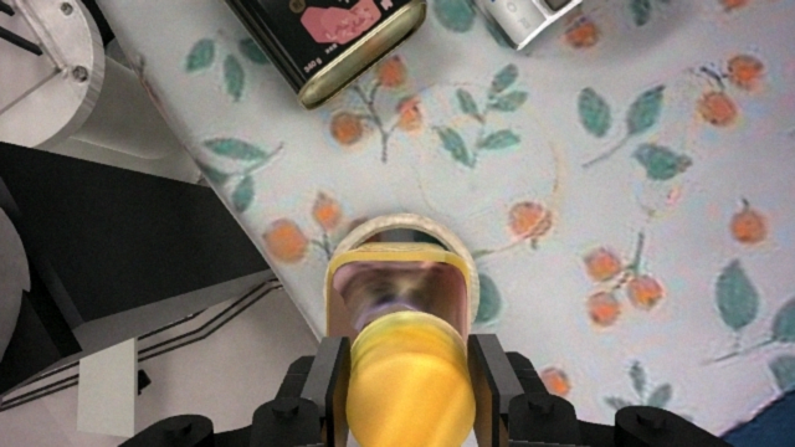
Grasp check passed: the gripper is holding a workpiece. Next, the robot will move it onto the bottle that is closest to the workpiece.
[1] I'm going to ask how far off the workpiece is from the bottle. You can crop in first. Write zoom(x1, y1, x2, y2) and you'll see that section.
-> zoom(310, 217, 540, 447)
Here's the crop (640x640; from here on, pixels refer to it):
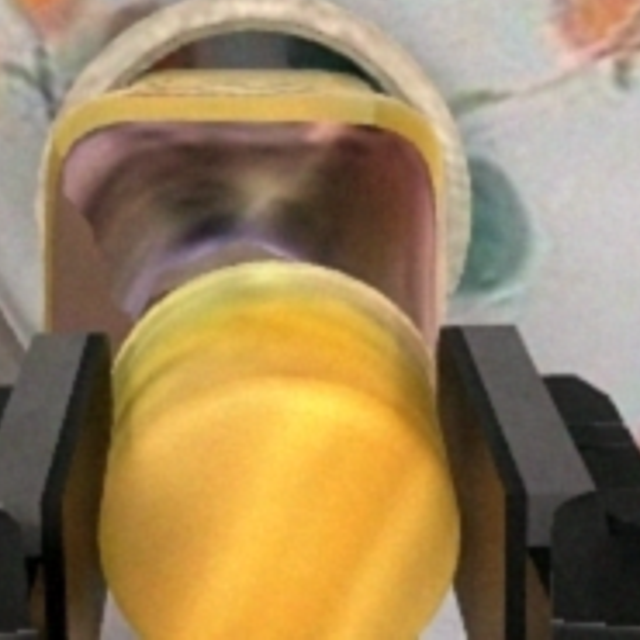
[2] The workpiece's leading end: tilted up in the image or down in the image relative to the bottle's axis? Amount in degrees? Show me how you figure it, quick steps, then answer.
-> Leading end at (274, 414)
20 mm back along its center line: (279, 535)
If it were straight, that would be at (277, 469)
The difference has a component of 69.5 px down in the image
At about 11.86 px/mm, that's 69.5 / 11.86 = 5.9 mm
Its back end leans asin(5.9 / 20) = 17° that way, so its leading end points up in the image
=> Up, 17°
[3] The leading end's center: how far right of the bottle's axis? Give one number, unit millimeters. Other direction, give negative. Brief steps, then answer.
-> Leading end at (274, 414), bottle at (239, 392)
Gap along the axis ≈ 9.2 mm
Pushed straight on, it lands at (273, 393)
Its miss has a component of 34.5 px right
Scale that way ≈ 9.78 px/mm
Offset = 34.5 / 9.78 = 3.5 mm
=> 3.5
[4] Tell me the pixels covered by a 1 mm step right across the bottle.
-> 9.8
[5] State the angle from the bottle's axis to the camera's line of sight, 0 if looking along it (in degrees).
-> 12°
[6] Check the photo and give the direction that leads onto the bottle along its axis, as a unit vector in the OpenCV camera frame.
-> [0.01, 0.01, 1.00]
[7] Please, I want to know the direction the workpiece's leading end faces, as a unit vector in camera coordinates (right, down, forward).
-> [0.00, -0.28, 0.96]
